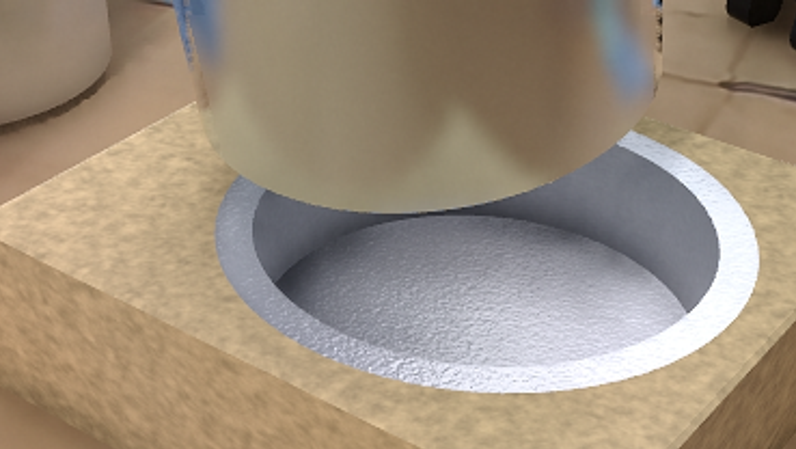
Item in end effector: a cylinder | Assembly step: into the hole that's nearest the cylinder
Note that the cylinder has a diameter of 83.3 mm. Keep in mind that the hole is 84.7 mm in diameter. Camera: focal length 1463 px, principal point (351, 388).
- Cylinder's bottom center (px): (426, 74)
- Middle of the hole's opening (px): (484, 226)
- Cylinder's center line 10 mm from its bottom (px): (421, 24)
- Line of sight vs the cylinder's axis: 58°
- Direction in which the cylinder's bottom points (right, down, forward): [0.13, 0.72, 0.68]
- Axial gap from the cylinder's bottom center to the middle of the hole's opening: 22.9 mm
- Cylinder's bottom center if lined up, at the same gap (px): (492, 112)
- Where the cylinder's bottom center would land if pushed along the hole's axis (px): (421, 184)
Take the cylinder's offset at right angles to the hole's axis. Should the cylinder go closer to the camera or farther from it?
Closer
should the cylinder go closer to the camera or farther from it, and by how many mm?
closer to the camera, 13.8 mm
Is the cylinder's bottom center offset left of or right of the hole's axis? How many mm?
Left, 12.1 mm
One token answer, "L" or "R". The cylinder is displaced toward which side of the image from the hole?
L
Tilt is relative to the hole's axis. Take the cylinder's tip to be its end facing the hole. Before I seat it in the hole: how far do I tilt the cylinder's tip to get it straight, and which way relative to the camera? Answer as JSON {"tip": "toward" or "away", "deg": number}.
{"tip": "toward", "deg": 6}
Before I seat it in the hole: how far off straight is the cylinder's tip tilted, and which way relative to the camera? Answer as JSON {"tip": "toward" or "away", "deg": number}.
{"tip": "away", "deg": 6}
